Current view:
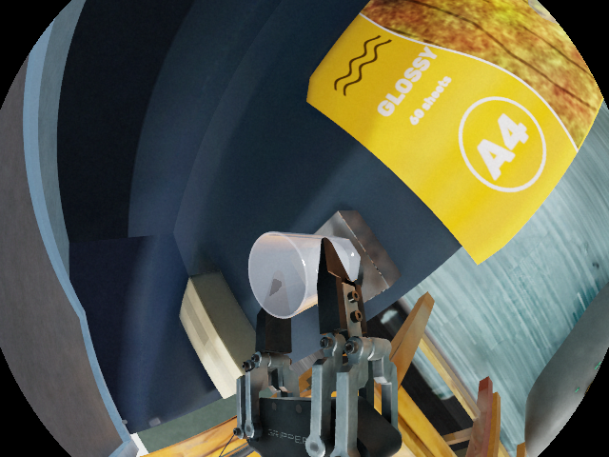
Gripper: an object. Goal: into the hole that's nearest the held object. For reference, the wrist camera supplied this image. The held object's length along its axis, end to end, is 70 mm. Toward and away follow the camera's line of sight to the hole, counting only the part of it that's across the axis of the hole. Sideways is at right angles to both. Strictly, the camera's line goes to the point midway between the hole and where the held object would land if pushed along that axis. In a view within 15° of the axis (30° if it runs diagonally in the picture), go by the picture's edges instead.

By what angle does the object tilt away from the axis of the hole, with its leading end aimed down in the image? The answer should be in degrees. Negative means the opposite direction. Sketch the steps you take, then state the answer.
Leading end at (338, 261)
50 mm back along its center line: (296, 271)
If it were straight, that would be at (297, 276)
The difference has a component of 5.0 px up in the image
At about 1.57 px/mm, that's 5.0 / 1.57 = 3.2 mm
Its tail end leans asin(3.2 / 50) = 4° that way, so its leading end points down in the image
Final answer: 4
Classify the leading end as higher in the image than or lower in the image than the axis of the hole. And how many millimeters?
8.9 mm higher
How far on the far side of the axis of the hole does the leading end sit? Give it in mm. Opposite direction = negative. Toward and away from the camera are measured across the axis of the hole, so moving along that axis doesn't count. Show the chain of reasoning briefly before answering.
Leading end at (338, 261), hole at (338, 273)
Gap along the axis ≈ 3.5 mm
Pushed straight in, it lands at (340, 260)
Its miss has a component of 6.5 px towards the camera
Scale that way ≈ 1.01 px/mm
Offset = 6.5 / 1.01 = 6.4 mm
Final answer: -6.4
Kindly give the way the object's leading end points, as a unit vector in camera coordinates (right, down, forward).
[0.65, -0.01, 0.76]
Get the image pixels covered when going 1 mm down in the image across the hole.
1.2
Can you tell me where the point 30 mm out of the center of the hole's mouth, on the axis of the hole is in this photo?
(317, 282)
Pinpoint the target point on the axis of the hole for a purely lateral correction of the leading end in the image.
(336, 274)
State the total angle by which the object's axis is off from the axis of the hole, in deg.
4
